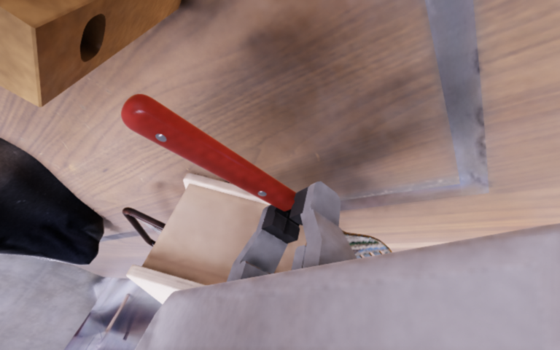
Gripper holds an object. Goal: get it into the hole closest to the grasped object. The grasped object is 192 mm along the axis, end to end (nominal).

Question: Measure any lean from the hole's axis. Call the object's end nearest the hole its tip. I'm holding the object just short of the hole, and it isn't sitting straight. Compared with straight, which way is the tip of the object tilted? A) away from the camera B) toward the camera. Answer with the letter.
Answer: B
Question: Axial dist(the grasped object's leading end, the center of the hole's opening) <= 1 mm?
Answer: No
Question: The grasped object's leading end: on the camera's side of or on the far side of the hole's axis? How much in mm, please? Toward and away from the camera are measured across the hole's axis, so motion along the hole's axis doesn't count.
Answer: 5.1 mm to the far side
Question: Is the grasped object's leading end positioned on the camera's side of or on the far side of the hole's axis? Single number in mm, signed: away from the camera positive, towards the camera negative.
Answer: +5.1
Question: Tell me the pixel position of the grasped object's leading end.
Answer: (124, 104)
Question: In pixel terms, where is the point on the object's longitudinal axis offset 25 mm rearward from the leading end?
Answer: (185, 141)
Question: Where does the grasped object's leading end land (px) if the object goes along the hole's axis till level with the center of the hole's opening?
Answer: (77, 74)
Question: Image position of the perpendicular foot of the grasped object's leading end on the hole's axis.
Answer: (141, 72)
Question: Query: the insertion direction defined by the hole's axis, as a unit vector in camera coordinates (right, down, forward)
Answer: [-0.77, -0.52, -0.36]
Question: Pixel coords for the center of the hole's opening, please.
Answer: (92, 39)
